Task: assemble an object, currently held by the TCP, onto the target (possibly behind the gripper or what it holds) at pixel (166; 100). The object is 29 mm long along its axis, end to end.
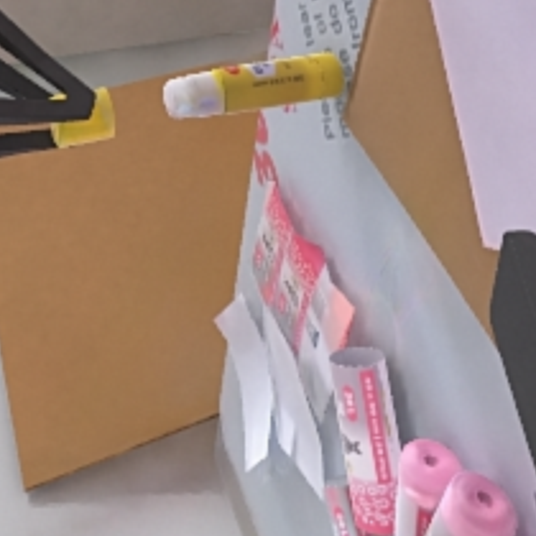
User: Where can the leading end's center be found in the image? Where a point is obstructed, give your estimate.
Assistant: (108, 112)
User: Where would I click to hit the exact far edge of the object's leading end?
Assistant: (103, 113)
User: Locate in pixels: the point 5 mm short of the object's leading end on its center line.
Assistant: (98, 114)
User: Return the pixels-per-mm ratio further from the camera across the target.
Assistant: 0.5
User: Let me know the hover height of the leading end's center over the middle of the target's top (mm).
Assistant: 32.2 mm
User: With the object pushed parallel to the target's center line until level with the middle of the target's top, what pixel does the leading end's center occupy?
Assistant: (167, 103)
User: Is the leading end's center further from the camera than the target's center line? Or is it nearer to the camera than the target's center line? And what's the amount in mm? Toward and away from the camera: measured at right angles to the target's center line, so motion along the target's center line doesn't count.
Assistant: Hard to tell from this view: probably between 13.0 mm nearer and 8.0 mm further. I'd look again from closer, or from another side.
